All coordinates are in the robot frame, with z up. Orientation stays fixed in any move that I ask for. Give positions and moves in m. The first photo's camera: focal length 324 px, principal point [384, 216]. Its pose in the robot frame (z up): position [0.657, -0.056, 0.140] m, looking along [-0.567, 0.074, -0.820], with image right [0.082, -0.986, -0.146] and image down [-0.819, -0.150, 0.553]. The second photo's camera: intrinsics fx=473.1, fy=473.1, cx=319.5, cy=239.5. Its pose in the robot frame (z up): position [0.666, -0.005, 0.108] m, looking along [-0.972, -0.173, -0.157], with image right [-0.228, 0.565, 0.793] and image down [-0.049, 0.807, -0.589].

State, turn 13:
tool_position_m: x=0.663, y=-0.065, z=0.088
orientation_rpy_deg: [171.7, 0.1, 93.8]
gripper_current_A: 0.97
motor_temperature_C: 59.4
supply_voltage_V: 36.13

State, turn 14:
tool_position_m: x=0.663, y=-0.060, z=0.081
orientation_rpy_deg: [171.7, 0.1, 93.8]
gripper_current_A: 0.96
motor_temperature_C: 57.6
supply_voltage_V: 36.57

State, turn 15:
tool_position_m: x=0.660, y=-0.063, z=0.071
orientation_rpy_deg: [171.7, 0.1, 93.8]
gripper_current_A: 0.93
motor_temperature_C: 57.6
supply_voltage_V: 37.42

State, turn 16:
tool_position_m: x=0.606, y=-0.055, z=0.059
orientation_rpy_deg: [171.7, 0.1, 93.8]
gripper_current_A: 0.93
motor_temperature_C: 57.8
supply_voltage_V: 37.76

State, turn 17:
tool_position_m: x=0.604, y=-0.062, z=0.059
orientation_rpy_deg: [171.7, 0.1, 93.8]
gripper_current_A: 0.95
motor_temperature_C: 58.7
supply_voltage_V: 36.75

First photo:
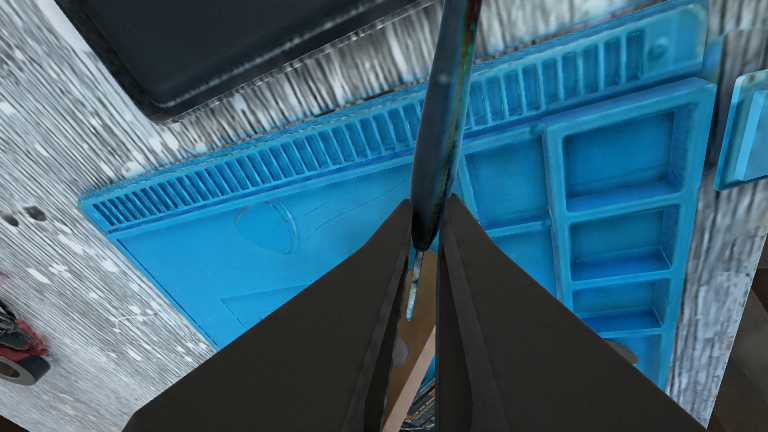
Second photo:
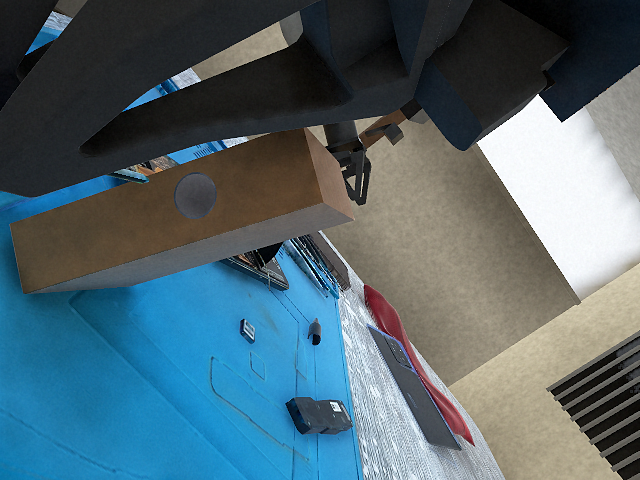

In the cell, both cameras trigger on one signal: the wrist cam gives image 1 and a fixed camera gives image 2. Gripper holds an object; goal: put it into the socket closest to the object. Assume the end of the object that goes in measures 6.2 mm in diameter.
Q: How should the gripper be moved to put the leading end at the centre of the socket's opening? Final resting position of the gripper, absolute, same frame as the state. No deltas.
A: x=0.589, y=-0.058, z=0.062

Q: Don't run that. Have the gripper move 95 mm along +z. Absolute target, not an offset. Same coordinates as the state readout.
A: x=0.604, y=-0.062, z=0.154
